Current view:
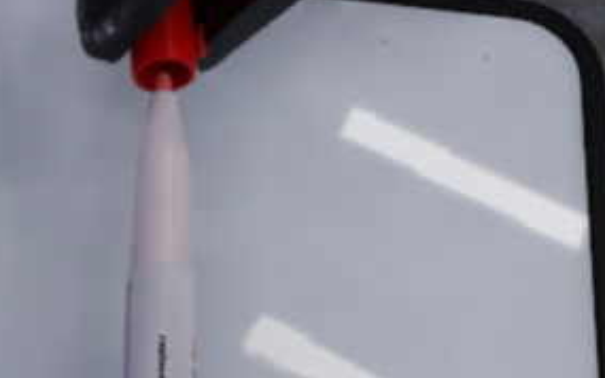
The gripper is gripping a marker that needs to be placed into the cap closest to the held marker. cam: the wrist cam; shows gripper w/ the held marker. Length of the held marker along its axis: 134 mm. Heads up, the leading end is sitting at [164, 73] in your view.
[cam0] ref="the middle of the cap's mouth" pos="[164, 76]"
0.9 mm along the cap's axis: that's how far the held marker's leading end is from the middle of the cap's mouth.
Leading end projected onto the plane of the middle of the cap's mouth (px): [163, 68]
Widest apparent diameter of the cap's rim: 54 px
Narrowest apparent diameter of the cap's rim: 30 px
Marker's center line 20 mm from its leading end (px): [162, 191]
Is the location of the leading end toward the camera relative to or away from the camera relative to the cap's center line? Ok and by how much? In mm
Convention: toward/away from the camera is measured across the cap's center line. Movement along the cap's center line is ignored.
2 mm toward
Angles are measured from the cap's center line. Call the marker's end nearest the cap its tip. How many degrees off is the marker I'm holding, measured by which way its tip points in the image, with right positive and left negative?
5°
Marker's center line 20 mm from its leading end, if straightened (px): [173, 191]
